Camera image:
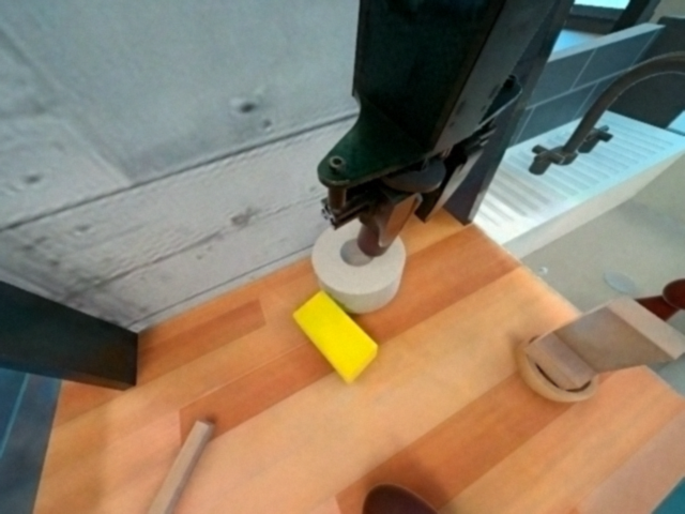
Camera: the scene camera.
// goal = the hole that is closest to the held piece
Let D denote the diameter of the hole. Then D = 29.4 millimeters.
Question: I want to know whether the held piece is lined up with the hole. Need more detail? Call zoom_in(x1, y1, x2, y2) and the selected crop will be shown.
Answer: zoom_in(300, 190, 430, 320)
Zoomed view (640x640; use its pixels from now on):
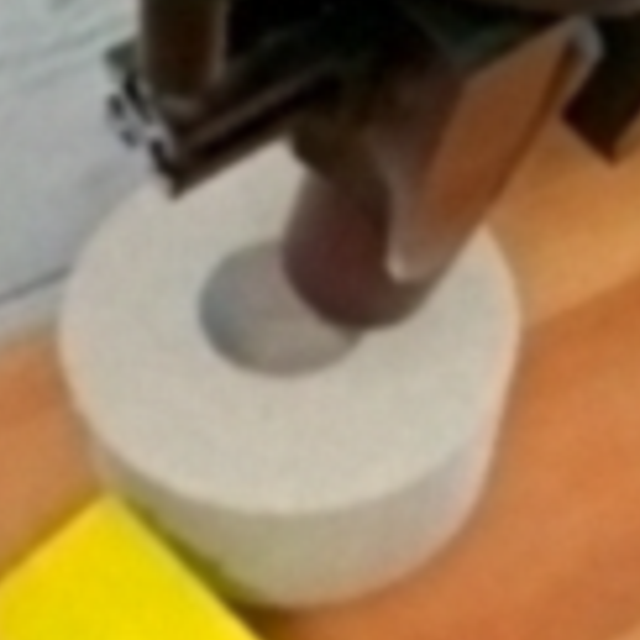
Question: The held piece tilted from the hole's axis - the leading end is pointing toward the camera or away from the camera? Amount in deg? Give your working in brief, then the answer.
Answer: Leading end at [359, 256]
10 mm back along its center line: [373, 229]
If it were straight, that would be at [361, 217]
The difference has a component of 10.9 px toward the camera
At about 4.82 px/mm, that's 10.9 / 4.82 = 2.3 mm
Its back end leans asin(2.3 / 10) = 13° that way, so its leading end points away from the camera
=> 13° away
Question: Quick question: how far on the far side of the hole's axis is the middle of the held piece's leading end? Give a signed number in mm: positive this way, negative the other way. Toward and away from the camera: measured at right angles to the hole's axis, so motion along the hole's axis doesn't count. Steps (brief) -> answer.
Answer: Leading end at [359, 256], hole at [284, 304]
Gap along the axis ≈ 6.5 mm
Pushed straight in, it lands at [358, 280]
Its miss has a component of 23.6 px away from the camera
Scale that way ≈ 4.69 px/mm
Offset = 23.6 / 4.69 = 5.0 mm
=> 5.0
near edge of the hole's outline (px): [282, 377]
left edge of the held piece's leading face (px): [279, 250]
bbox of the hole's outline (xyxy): [198, 237, 371, 377]
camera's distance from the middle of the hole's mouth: 19.0 cm
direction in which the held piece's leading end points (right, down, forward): [-0.09, 0.37, 0.93]
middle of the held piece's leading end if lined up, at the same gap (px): [283, 281]
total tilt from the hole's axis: 17°
